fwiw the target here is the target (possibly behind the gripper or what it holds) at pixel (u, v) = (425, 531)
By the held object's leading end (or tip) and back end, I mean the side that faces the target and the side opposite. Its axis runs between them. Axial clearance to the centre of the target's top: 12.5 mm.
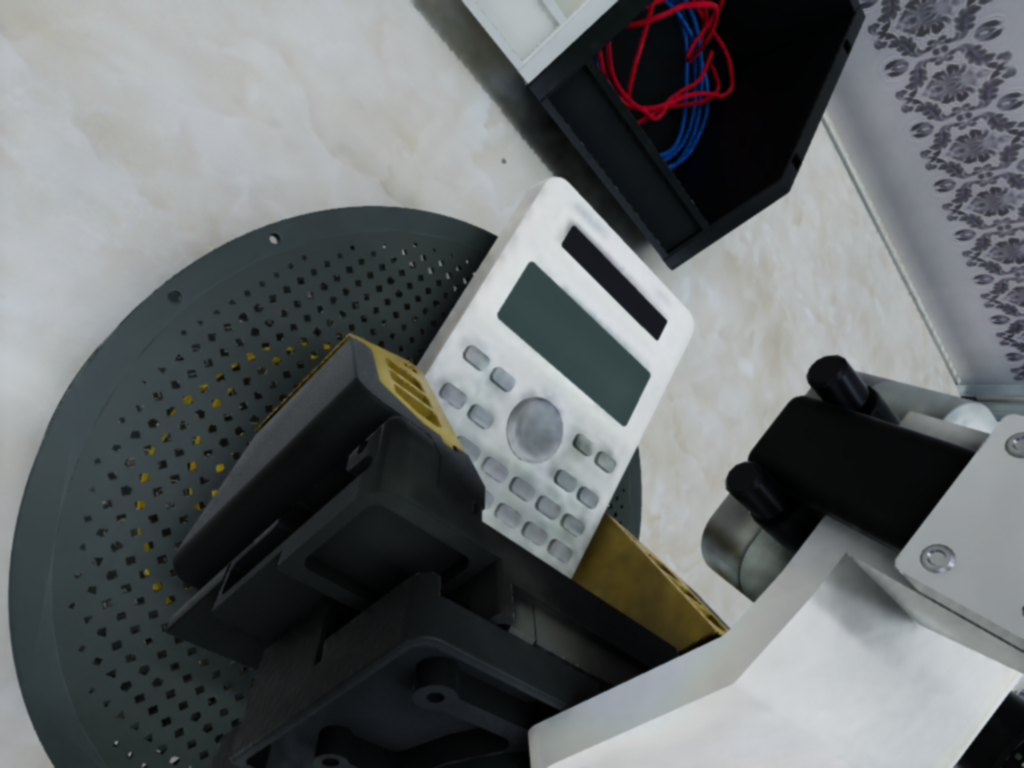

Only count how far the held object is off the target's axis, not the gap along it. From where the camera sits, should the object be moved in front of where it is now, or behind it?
in front
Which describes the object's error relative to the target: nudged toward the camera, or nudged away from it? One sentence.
It's nudged away from the camera.
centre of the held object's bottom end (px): (501, 450)
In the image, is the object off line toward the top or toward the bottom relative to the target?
Toward the top
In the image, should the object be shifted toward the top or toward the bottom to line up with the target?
Toward the bottom
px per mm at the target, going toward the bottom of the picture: 3.3
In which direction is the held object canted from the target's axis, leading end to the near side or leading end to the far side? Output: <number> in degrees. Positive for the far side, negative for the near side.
+5
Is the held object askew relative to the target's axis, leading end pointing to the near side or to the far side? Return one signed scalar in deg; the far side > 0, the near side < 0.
+5
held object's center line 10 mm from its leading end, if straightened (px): (520, 453)
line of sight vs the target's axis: 31°
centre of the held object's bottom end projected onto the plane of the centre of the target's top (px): (479, 446)
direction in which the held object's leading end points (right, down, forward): [-0.52, 0.02, 0.85]
